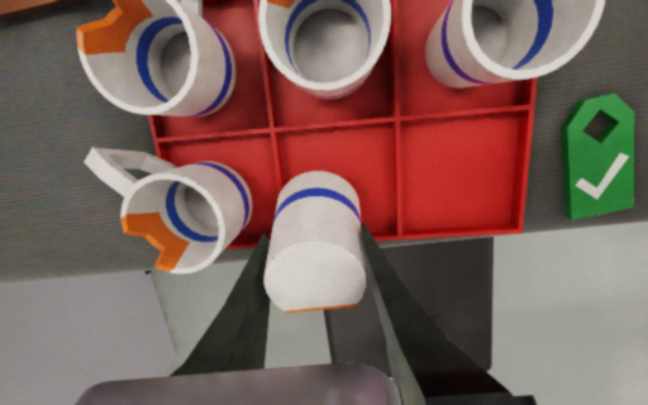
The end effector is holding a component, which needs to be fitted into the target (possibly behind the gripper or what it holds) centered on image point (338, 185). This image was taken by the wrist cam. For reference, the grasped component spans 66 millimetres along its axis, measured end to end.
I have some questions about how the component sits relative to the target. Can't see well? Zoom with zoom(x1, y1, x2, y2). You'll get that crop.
zoom(230, 80, 470, 320)
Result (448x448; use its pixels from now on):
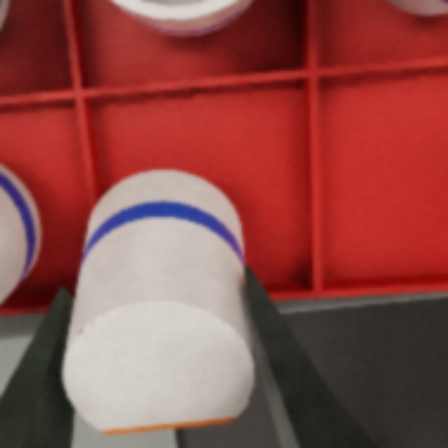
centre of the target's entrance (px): [202, 197]
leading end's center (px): [164, 241]
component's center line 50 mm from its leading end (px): [160, 336]
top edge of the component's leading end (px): [163, 169]
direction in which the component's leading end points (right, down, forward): [0.00, -0.47, 0.89]
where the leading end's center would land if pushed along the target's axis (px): [167, 232]
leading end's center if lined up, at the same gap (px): [202, 205]
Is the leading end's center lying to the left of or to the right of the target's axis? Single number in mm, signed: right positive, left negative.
-12.4
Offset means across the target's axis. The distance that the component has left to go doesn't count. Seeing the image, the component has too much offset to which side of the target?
The left
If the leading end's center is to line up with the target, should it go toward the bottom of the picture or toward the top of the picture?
up
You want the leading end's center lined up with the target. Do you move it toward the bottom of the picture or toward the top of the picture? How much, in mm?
up, 12.8 mm
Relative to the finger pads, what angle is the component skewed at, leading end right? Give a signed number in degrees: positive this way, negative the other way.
0
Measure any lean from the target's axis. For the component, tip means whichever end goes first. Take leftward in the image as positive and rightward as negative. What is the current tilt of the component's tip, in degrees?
3°
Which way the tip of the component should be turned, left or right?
It should be turned to the right.
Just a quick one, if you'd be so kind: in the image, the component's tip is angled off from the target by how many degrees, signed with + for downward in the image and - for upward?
-12°
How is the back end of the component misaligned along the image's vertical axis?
Tilted down
